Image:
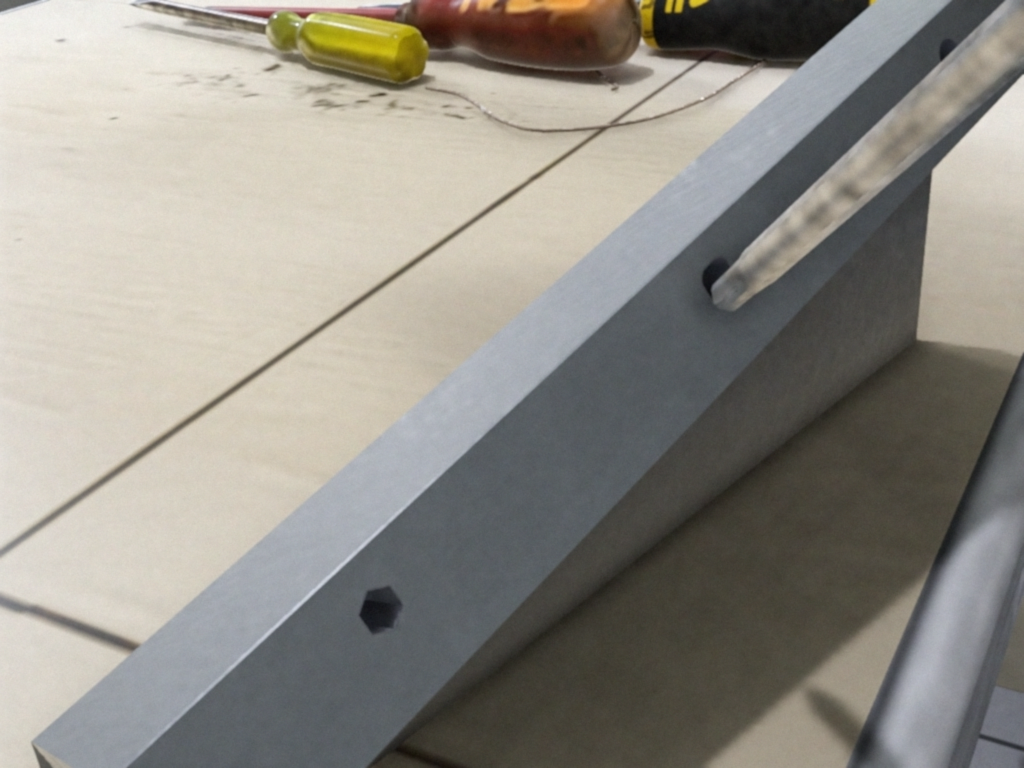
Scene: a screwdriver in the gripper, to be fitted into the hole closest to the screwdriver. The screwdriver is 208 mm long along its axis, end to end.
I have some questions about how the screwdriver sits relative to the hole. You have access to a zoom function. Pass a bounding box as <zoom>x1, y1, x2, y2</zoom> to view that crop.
<zoom>630, 180, 880, 430</zoom>
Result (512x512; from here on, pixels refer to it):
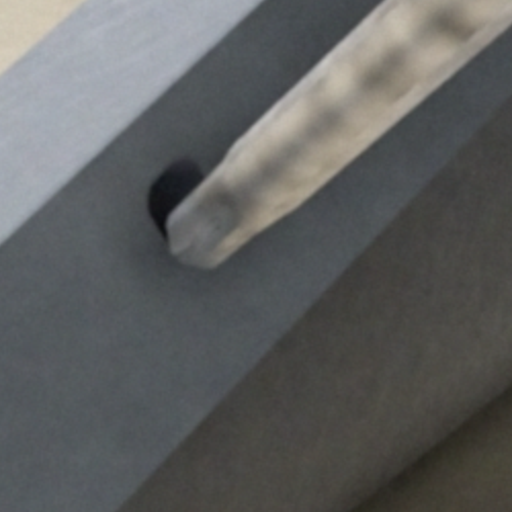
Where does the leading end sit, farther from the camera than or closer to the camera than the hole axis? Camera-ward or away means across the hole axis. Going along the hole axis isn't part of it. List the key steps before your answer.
Leading end at (179, 253), hole at (183, 206)
Gap along the axis ≈ 2.7 mm
Pushed straight in, it lands at (152, 258)
Its miss has a component of 39.3 px closer to the camera
Scale that way ≈ 10.18 px/mm
Offset = 39.3 / 10.18 = 3.9 mm
So: Closer
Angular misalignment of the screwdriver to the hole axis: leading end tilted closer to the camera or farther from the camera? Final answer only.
Farther
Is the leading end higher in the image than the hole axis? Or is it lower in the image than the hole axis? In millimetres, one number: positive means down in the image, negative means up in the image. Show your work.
Leading end at (179, 253), hole at (183, 206)
Gap along the axis ≈ 2.7 mm
Pushed straight in, it lands at (152, 258)
Its miss has a component of 45.8 px down in the image
Scale that way ≈ 14.04 px/mm
Offset = 45.8 / 14.04 = 3.3 mm
So: 3.3
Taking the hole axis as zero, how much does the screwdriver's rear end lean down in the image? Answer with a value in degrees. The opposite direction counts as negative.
-15
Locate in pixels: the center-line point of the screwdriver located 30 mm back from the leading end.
(363, 86)
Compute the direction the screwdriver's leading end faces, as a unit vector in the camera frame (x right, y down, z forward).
[-0.21, 0.27, 0.94]
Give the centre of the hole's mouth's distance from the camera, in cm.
19.0 cm
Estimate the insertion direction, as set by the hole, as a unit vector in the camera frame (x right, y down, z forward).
[-0.57, 0.07, 0.82]
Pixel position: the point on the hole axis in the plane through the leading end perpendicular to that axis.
(210, 200)
